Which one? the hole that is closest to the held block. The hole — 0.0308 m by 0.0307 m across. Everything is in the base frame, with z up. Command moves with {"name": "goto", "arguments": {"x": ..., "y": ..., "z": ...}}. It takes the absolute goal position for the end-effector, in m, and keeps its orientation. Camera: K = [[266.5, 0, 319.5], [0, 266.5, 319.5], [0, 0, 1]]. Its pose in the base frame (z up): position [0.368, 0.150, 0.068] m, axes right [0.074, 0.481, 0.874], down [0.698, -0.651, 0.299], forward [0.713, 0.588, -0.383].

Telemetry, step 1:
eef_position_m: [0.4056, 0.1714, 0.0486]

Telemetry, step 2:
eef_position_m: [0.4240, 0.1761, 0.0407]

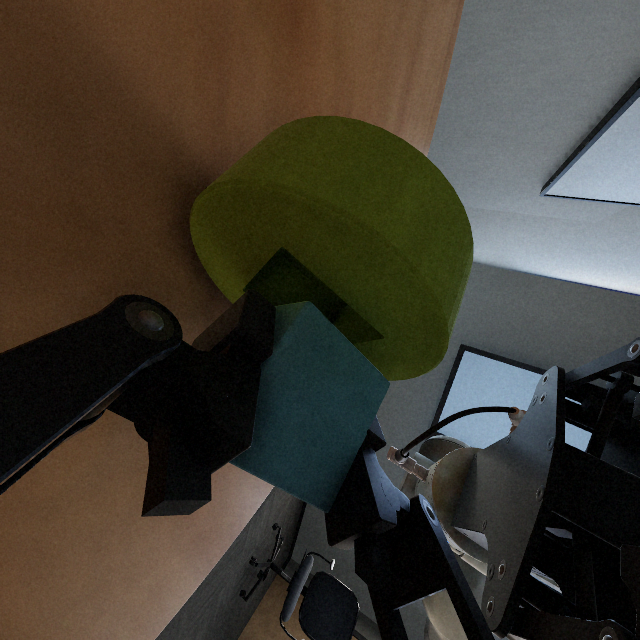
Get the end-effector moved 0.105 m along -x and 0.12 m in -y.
{"name": "goto", "arguments": {"x": 0.3190, "y": 0.0561, "z": 0.0407}}

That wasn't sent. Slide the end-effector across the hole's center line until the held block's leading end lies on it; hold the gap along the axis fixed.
{"name": "goto", "arguments": {"x": 0.4192, "y": 0.1751, "z": 0.0356}}
